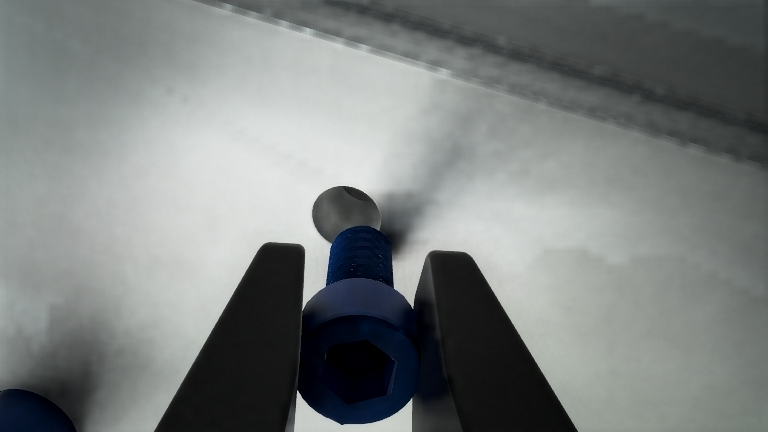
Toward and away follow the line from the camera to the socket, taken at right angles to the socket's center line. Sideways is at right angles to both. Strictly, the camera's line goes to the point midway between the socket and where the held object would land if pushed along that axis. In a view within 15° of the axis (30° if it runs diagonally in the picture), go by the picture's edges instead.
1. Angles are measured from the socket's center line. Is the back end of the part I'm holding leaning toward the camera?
Yes.
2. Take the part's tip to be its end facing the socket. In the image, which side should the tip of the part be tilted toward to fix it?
Right
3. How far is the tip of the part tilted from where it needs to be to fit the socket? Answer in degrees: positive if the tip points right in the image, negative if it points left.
-8°
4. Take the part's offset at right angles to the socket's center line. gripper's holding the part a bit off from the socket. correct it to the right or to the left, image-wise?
to the left
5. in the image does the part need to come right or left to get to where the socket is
left
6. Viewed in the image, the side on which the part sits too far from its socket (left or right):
Right
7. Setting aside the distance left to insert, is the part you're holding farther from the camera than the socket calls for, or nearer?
Farther
